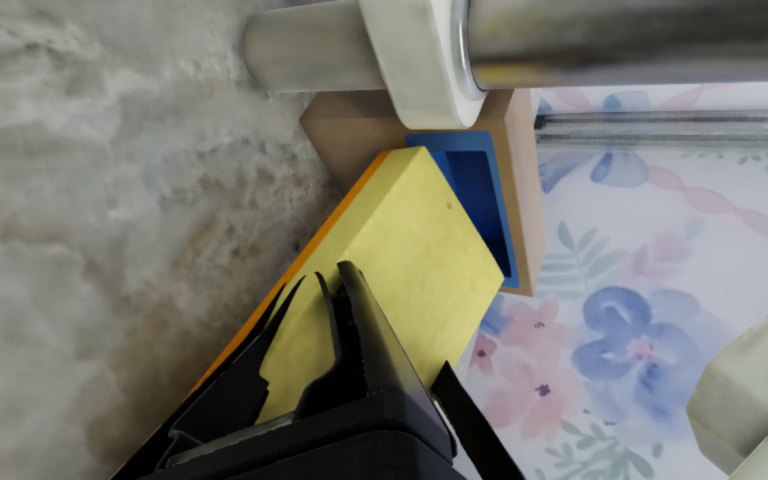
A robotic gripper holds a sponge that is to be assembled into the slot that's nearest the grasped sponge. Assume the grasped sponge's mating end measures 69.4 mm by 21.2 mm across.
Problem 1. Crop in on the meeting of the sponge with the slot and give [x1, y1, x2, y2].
[260, 20, 580, 340]
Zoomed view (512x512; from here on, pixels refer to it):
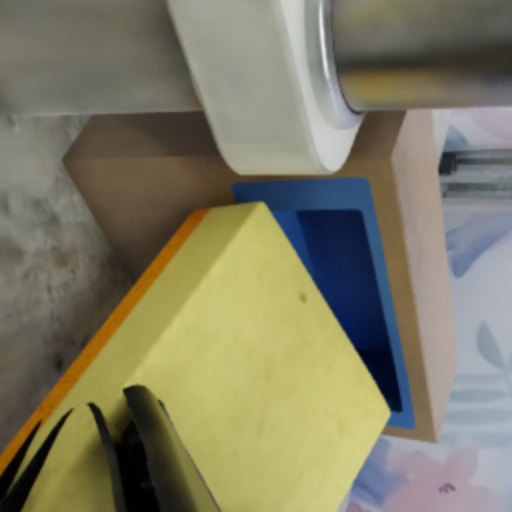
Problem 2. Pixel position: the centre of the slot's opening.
(336, 322)
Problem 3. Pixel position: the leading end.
(302, 314)
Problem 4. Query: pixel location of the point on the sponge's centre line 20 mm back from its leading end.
(257, 382)
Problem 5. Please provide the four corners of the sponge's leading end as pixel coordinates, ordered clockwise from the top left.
(193, 202), (266, 199), (396, 411), (328, 396)
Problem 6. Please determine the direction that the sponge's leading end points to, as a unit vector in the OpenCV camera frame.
[0.54, -0.76, 0.36]
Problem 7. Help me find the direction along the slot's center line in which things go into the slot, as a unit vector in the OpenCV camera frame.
[0.36, -0.79, 0.50]
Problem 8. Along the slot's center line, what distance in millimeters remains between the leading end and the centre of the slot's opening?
4.6 mm
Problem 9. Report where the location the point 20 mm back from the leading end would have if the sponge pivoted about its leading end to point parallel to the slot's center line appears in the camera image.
(275, 385)
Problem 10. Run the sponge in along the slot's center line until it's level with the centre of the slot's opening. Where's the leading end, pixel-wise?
(308, 299)
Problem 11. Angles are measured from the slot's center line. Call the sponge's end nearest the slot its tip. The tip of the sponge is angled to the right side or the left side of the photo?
It is angled to the right side.
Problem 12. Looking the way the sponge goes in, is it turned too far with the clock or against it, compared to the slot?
Against it
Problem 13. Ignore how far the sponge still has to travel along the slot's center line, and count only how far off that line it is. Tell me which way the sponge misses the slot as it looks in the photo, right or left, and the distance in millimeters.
Left, 8.0 millimeters
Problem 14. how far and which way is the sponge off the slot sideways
8.0 mm left
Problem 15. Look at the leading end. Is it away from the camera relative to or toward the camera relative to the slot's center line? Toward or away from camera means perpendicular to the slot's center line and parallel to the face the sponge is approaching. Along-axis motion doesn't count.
toward
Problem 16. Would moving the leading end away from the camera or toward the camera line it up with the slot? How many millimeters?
5.1 mm away
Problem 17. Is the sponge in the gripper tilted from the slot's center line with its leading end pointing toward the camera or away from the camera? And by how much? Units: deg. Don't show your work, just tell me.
7° toward
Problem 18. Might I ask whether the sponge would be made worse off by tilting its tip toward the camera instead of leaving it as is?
Yes
